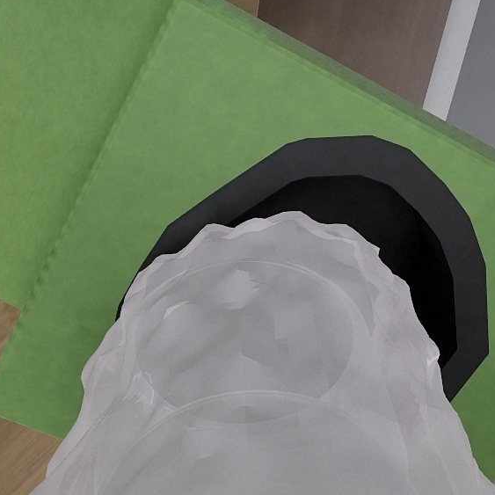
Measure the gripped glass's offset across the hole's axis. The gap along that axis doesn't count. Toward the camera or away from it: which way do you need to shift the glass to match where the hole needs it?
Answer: Away

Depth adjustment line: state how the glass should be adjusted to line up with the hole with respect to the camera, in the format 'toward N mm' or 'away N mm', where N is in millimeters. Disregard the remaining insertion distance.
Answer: away 3.4 mm

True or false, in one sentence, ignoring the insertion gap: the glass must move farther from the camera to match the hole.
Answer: True, it must move farther from the camera.

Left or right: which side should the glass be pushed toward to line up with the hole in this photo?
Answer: right

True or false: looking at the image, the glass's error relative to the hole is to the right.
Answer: False

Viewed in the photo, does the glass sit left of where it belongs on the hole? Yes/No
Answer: Yes

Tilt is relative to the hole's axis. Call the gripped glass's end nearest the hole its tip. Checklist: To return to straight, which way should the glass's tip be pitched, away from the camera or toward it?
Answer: The tip should be pitched 7° away from the camera.
